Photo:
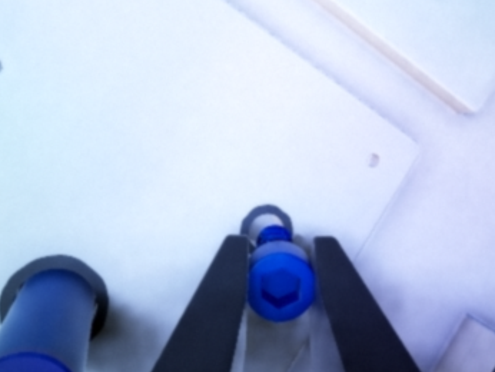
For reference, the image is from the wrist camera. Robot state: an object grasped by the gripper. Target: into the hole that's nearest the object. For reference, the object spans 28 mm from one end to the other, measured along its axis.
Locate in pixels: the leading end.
[274, 241]
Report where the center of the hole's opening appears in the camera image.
[266, 232]
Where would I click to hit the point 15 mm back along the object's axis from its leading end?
[277, 263]
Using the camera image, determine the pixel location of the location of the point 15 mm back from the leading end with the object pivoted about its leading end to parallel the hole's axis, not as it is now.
[294, 260]
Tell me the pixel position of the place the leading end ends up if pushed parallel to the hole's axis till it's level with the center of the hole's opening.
[265, 233]
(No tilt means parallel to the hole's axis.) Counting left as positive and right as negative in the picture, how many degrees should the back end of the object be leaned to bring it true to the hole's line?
-12.9°
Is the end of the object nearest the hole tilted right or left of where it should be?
right
